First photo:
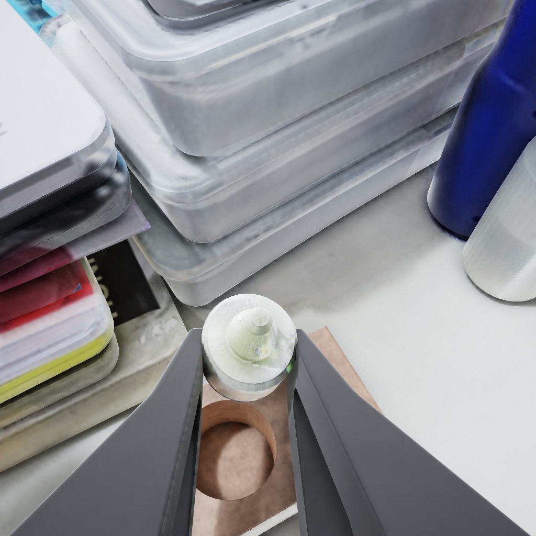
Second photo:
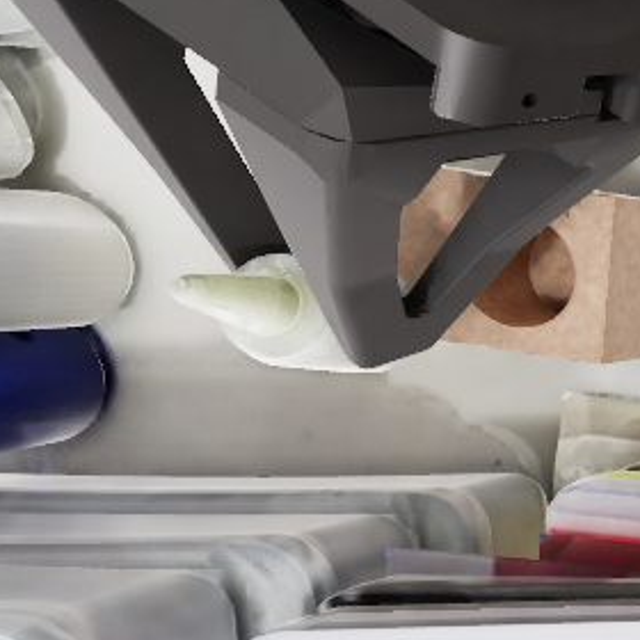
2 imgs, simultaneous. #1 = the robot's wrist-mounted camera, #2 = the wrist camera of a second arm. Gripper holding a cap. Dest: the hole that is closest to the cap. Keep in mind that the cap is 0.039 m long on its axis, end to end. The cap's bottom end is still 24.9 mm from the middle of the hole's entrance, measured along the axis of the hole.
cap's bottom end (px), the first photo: x=242, y=358
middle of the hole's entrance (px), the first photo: x=228, y=447
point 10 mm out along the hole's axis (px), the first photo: x=226, y=439
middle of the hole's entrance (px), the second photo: x=517, y=270
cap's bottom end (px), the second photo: x=373, y=321
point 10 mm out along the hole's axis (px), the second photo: x=486, y=270
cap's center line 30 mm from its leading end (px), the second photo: x=230, y=299
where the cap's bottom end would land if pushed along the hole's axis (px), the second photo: x=463, y=315
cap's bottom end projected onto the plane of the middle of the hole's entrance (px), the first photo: x=244, y=389

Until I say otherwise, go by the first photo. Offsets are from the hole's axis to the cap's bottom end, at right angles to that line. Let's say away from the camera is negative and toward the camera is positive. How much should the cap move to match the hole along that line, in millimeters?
+16.3 mm

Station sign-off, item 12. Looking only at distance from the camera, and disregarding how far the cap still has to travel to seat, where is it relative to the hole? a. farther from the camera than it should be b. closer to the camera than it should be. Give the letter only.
a

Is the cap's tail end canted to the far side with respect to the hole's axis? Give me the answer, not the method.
no

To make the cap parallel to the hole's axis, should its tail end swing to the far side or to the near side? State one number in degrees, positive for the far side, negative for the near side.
10

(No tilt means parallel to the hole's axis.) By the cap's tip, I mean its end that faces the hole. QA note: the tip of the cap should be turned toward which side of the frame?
Right
